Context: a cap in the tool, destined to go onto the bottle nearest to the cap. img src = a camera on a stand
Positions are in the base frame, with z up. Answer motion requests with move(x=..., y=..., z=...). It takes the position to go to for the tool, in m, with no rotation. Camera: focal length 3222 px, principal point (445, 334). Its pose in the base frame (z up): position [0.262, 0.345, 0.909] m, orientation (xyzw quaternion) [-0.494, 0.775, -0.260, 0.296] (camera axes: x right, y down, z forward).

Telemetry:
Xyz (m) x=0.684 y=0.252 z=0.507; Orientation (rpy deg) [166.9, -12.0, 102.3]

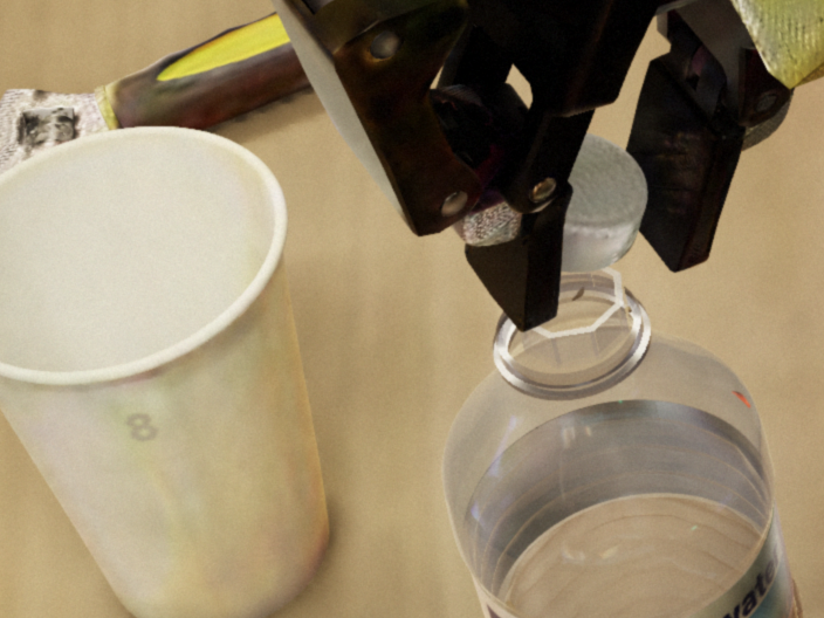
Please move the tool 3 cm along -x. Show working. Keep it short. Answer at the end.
Now at x=0.684 y=0.252 z=0.507
Move by x=-0.030 y=0.000 z=0.000
x: 0.684 - 0.030 = 0.654
y: 0.252 + 0.000 = 0.252
z: 0.507 + 0.000 = 0.507
Answer: move(x=0.654, y=0.252, z=0.507)

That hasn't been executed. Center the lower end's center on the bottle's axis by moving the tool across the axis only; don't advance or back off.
move(x=0.677, y=0.257, z=0.507)
